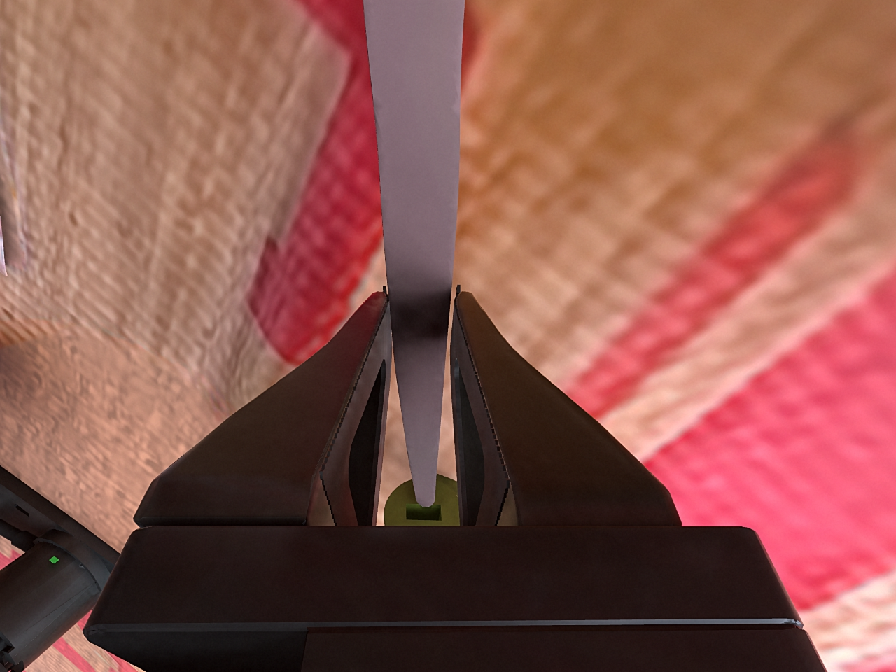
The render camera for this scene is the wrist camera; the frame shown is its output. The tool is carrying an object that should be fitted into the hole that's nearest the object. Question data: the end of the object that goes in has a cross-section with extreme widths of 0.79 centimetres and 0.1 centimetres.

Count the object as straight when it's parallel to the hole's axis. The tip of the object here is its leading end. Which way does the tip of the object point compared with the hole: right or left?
Right

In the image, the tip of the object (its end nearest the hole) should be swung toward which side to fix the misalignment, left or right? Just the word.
left

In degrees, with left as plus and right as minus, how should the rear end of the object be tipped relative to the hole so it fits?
-4°

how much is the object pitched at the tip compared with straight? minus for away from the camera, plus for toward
+8°

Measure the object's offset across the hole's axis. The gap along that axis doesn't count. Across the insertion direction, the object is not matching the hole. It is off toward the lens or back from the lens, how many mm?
Back from the lens, 2 mm.
